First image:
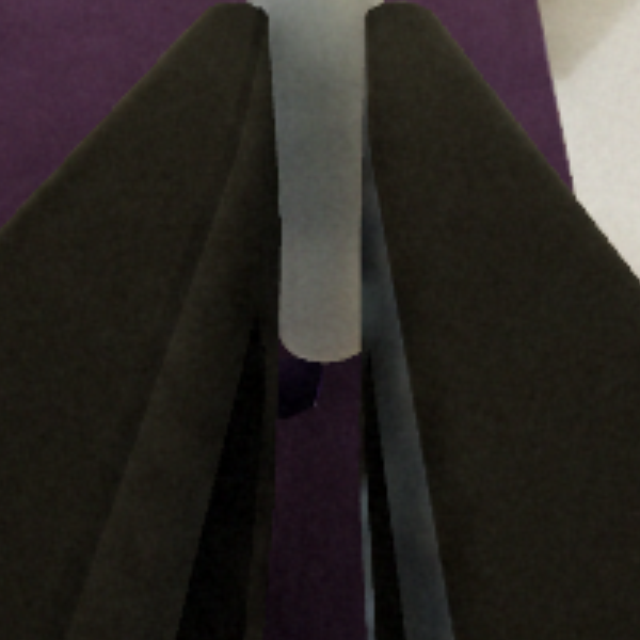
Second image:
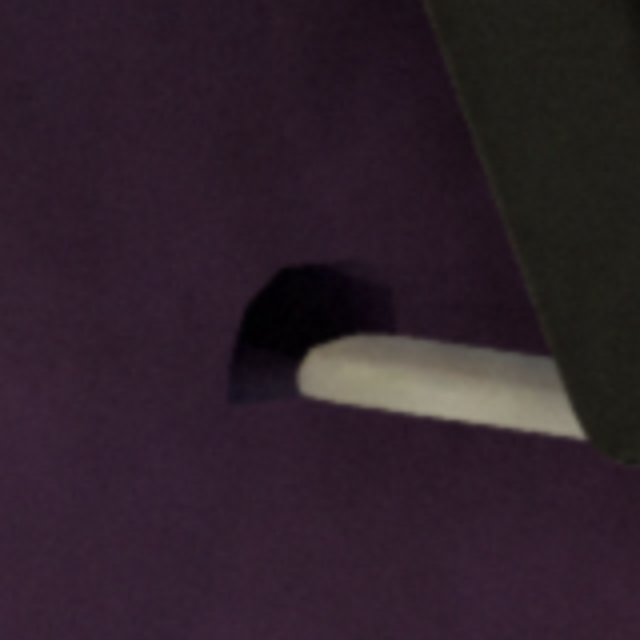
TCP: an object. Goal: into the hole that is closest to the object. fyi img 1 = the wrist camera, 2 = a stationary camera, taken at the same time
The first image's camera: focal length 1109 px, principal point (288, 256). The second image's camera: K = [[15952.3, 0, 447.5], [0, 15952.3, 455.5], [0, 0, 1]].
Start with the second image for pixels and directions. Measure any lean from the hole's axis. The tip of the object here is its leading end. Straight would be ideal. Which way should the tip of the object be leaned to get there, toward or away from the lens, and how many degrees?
Away from the lens, 6°

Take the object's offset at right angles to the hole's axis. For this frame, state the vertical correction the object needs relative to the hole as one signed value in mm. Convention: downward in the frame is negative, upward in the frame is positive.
+1 mm

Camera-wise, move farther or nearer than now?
Farther

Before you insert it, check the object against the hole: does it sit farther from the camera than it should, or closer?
Closer

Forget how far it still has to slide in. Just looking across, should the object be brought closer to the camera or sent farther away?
farther away

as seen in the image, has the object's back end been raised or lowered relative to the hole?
it's been raised.

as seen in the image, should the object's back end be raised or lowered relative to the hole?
it should be lowered.

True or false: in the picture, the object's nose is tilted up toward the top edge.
False
